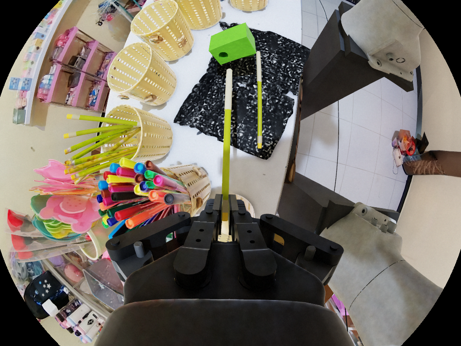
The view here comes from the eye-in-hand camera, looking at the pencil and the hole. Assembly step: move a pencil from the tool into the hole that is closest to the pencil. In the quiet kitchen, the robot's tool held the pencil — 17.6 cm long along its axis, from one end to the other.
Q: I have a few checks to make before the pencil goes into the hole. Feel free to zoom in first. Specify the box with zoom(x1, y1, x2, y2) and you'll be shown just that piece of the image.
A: zoom(170, 10, 270, 110)
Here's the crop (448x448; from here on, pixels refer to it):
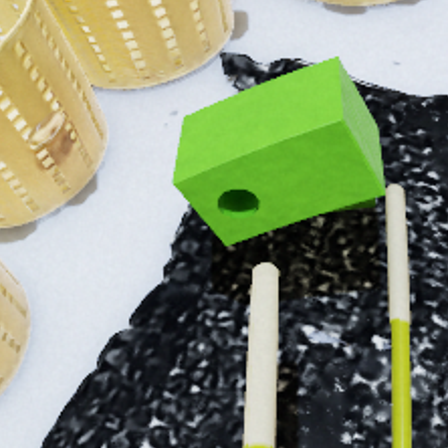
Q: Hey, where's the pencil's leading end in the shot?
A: (265, 268)
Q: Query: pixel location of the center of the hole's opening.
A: (238, 204)
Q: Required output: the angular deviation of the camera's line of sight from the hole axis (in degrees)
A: 40
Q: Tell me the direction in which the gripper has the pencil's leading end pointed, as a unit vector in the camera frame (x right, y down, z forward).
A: [0.02, -0.98, 0.18]
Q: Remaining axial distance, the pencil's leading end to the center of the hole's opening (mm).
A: 30 mm
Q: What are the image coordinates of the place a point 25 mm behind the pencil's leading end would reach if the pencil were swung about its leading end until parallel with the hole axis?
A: (263, 333)
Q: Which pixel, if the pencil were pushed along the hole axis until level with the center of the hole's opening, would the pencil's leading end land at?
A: (268, 204)
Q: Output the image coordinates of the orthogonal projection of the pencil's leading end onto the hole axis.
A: (233, 268)
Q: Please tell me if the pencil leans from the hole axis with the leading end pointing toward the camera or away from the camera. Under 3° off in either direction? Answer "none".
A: none
